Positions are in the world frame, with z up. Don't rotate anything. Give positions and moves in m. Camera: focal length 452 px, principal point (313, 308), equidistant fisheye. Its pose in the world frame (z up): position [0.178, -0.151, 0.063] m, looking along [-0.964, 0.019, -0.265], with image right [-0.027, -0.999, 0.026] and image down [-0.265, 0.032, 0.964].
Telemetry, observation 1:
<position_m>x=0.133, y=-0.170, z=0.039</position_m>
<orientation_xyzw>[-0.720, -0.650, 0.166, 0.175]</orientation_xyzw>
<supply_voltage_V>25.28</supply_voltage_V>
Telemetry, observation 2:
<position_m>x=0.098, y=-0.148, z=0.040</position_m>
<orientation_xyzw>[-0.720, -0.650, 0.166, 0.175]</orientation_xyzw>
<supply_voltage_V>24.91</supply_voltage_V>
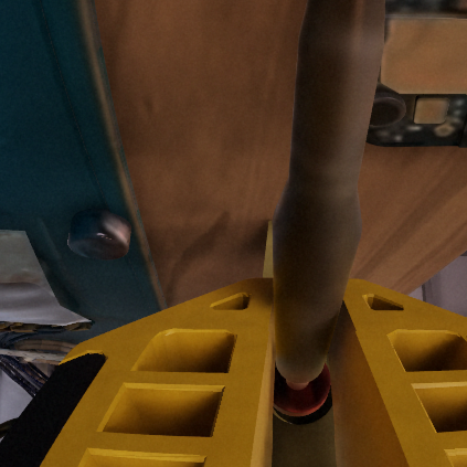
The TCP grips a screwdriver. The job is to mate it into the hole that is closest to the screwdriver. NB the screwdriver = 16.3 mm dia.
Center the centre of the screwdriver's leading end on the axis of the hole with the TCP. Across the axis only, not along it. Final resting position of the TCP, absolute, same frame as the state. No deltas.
x=0.098, y=-0.148, z=0.040
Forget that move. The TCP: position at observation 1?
x=0.133, y=-0.170, z=0.039
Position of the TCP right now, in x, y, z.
x=0.098, y=-0.148, z=0.040
